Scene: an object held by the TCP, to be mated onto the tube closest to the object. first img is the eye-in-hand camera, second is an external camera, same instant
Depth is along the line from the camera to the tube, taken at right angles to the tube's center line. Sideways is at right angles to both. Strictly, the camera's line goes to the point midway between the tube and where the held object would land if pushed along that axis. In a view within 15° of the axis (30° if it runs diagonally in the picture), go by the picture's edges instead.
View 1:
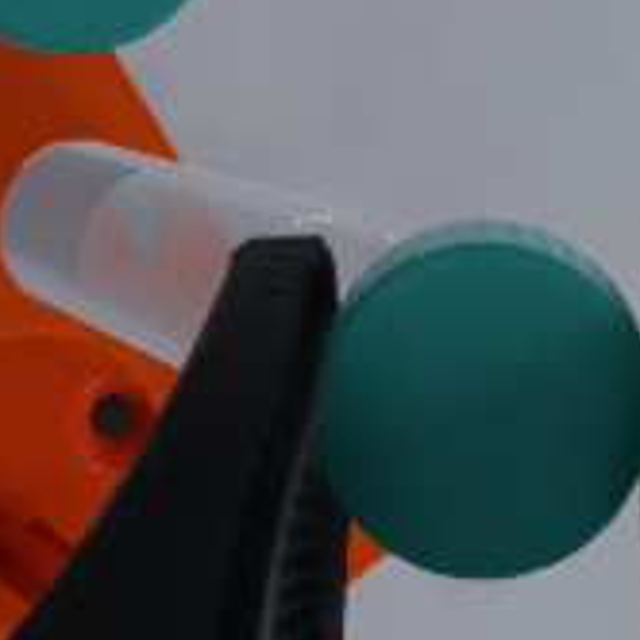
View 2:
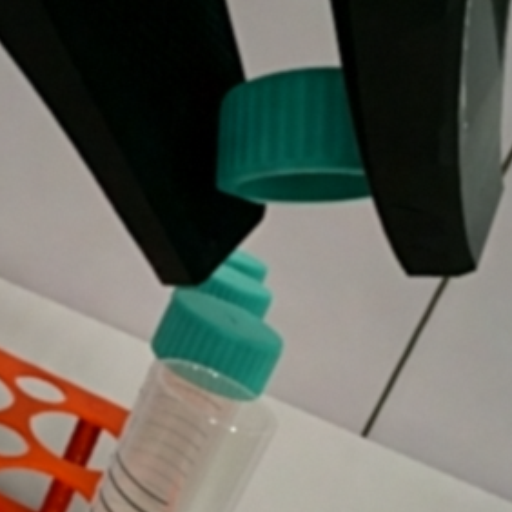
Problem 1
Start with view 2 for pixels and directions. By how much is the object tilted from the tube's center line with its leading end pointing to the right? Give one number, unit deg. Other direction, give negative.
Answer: 23

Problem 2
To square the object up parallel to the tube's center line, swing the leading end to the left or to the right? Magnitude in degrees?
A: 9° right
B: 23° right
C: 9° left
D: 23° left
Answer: D

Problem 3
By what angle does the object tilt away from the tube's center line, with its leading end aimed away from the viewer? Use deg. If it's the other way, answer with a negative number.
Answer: -14

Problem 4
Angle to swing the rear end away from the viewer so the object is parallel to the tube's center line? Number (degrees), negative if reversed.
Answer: -14

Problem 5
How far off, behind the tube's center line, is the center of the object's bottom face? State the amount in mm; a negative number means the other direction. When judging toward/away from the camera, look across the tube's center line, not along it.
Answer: 0.1
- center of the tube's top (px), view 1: [324, 317]
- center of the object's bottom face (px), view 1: [484, 382]
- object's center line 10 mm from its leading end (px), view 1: [483, 411]
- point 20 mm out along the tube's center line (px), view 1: [437, 363]
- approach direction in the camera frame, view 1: [-0.47, -0.05, 0.88]
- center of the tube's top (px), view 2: [214, 393]
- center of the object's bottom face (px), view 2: [311, 189]
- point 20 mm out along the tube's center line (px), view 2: [284, 247]
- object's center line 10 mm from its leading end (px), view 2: [313, 103]
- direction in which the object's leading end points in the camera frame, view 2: [-0.04, 1.00, -0.08]
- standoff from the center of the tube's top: 27.3 mm
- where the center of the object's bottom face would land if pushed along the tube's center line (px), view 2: [214, 393]
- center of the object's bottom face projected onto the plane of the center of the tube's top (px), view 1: [322, 316]
